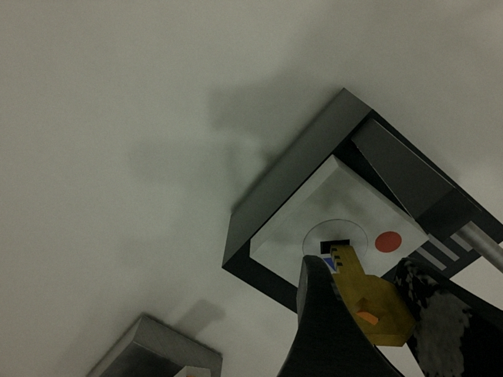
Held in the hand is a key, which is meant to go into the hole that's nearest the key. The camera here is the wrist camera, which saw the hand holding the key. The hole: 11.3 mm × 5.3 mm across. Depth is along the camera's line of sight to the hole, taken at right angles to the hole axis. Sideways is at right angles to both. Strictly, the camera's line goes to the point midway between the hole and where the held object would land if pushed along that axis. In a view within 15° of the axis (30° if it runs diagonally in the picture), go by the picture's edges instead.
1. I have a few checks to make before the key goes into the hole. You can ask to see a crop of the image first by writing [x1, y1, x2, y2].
[300, 220, 400, 320]
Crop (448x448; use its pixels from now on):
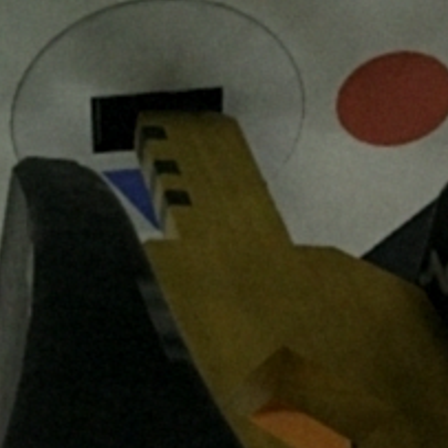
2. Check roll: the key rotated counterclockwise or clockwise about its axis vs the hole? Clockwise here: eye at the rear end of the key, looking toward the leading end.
Clockwise
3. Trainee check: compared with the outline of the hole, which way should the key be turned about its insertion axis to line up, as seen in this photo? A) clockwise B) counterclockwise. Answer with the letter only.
B
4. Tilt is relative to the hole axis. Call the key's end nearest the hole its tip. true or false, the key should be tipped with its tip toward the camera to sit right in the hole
true
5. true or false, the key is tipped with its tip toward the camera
false
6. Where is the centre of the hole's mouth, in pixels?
x=156, y=120
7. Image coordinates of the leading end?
x=179, y=118
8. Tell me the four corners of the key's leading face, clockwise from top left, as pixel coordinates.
x=136, y=103, x=225, y=107, x=221, y=132, x=133, y=129
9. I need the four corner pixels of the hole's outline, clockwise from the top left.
x=96, y=101, x=216, y=91, x=216, y=139, x=98, y=148
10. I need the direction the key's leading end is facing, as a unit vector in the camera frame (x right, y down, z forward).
[0.05, -0.36, 0.93]
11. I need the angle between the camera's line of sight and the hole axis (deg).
38 degrees
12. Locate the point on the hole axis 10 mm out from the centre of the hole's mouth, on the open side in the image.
x=177, y=183
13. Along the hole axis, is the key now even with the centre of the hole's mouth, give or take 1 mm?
Yes
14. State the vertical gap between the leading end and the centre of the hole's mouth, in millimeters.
0 mm
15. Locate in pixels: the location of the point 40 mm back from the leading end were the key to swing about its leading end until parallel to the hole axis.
x=287, y=428
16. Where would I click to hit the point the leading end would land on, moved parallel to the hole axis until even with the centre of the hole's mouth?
x=178, y=115
